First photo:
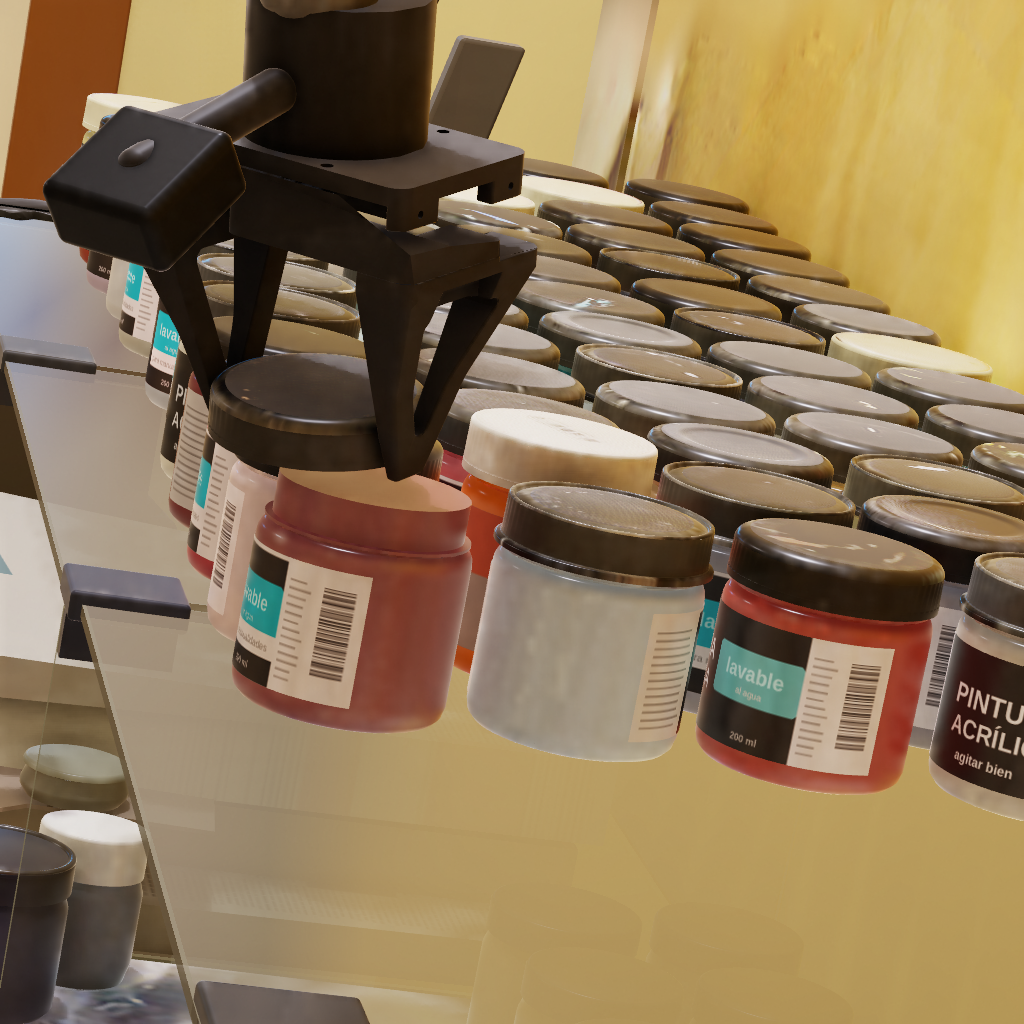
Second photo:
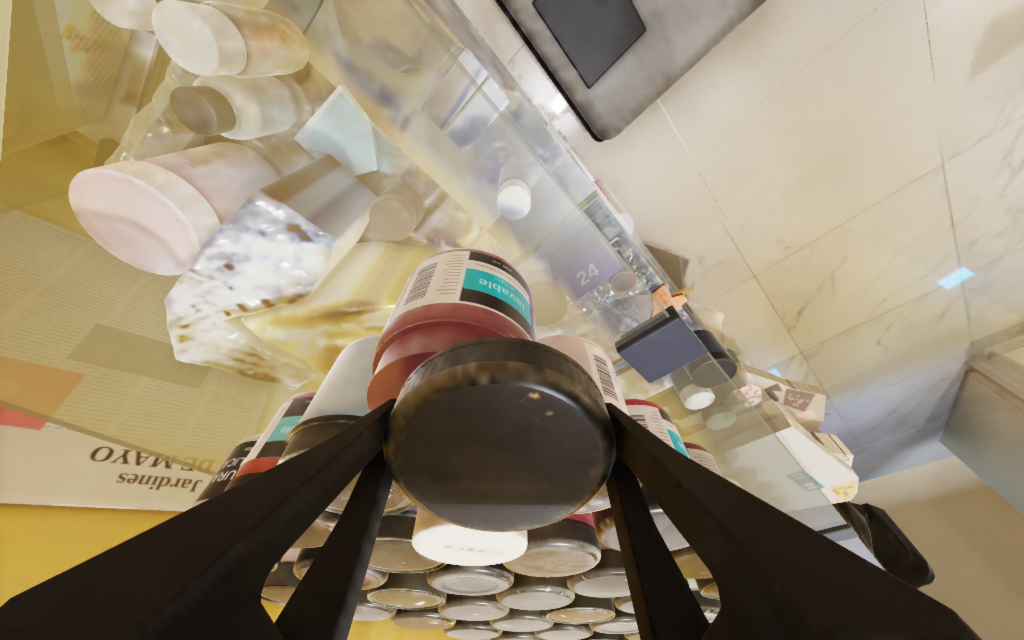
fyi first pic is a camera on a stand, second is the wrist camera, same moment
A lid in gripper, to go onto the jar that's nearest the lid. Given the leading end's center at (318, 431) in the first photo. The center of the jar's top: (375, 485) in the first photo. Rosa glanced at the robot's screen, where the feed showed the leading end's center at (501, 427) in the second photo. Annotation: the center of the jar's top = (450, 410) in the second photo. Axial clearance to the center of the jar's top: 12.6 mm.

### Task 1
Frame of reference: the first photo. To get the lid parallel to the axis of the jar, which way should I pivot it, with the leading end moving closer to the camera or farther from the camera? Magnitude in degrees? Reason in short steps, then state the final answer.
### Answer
If it were straight, the lid would be seen about 79° from end-on
It's seen about 70° from end-on
Its tail end leans 79 - 70 = 9° closer to the camera, so its leading end points farther from the camera
Answer: 9° closer
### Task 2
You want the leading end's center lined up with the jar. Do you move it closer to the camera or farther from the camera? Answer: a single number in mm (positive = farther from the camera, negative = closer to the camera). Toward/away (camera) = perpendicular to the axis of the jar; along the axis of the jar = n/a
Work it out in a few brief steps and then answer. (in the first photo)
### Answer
The first photo: leading end at (318, 431), jar at (375, 485)
The second photo: leading end at (501, 427), jar at (450, 410)
Let g be the gap along the axis, d the offset away from the first photo's camera, and s the offset to the right in the first photo
s ≈ -20.6 mm
In the first photo it looks 13.2 mm out along the axis: 0.98 g + 0.2 d = 13.2
In the second photo it looks 17.3 mm across the axis (right is positive): 0.73 d - 0.69 s = 17.3
Solving: g = 12.6 mm, d = 4.2 mm
Answer: -4.2
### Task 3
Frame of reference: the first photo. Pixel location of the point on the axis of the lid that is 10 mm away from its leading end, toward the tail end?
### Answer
(320, 401)
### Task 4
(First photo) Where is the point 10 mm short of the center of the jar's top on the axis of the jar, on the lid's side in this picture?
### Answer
(381, 454)
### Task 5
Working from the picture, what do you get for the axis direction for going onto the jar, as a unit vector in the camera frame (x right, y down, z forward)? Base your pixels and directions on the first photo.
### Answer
[-0.18, 0.96, 0.20]
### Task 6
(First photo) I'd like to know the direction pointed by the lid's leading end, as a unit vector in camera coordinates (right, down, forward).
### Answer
[-0.07, 0.93, 0.36]
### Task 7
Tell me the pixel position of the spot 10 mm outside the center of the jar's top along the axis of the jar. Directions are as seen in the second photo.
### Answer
(446, 434)
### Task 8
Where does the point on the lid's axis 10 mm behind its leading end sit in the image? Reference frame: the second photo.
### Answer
(500, 452)
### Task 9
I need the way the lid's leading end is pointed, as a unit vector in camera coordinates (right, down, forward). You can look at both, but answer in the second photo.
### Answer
[0.00, -0.44, 0.90]
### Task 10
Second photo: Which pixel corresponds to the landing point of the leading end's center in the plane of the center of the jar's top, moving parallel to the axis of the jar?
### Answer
(502, 397)
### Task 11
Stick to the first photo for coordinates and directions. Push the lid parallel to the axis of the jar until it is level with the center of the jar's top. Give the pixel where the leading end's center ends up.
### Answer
(311, 470)
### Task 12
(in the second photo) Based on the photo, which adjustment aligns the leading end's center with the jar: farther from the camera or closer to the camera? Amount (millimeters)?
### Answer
10.4 mm farther
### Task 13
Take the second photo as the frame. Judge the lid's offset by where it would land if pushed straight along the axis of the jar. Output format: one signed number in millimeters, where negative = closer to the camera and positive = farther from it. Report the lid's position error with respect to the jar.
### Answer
-10.4
